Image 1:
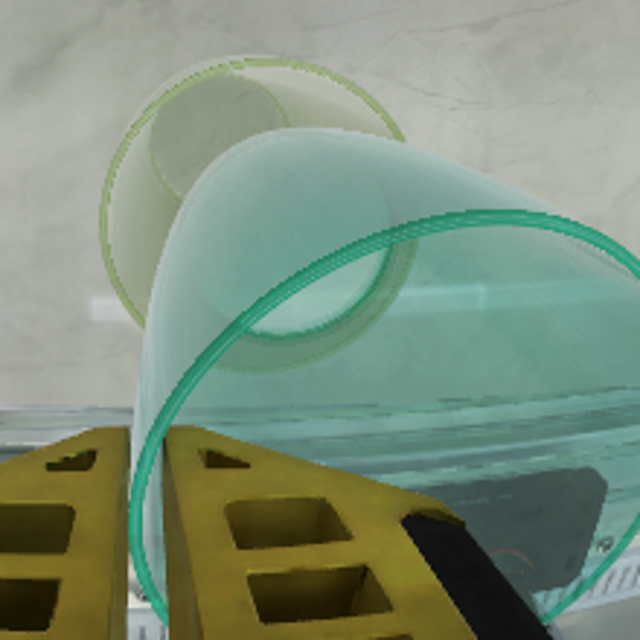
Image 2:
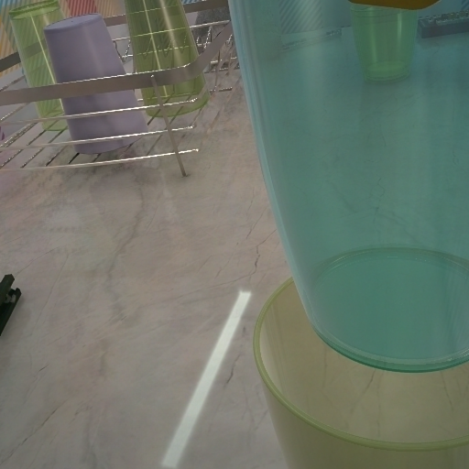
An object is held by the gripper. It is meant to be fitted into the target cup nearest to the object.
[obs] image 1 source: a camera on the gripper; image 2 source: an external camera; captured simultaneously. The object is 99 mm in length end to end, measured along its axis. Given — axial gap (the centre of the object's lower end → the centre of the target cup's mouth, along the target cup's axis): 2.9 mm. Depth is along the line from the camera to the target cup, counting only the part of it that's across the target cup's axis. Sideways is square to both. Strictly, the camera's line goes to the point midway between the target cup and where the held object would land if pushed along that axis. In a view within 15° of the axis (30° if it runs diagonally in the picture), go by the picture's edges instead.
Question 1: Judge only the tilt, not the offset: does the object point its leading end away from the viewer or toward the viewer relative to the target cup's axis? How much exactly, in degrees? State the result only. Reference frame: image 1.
Toward, 3°
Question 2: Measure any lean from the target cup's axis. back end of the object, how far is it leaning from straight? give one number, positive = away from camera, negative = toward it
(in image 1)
+3°
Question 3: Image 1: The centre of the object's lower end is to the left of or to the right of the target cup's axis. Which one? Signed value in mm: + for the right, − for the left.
3
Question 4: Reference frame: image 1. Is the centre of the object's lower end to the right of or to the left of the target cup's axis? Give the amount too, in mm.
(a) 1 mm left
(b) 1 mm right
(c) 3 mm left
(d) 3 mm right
d
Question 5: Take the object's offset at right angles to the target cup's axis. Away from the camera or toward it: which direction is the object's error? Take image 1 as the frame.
Away from the camera.
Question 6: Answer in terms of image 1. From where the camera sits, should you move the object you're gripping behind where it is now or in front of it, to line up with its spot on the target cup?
In front
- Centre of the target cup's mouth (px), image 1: (266, 226)
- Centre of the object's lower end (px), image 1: (287, 235)
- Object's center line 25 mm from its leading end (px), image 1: (311, 277)
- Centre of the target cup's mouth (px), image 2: (391, 325)
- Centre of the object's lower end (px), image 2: (398, 307)
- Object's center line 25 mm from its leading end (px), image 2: (401, 232)
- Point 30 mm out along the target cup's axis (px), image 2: (388, 236)
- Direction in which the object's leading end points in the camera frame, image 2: [0.12, 0.85, 0.51]
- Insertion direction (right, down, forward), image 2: [0.18, 0.84, 0.51]
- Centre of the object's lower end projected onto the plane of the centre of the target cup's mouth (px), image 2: (398, 315)
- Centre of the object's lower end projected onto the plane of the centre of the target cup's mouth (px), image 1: (285, 232)
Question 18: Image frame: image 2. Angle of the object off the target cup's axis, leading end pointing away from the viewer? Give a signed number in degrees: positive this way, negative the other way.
-1
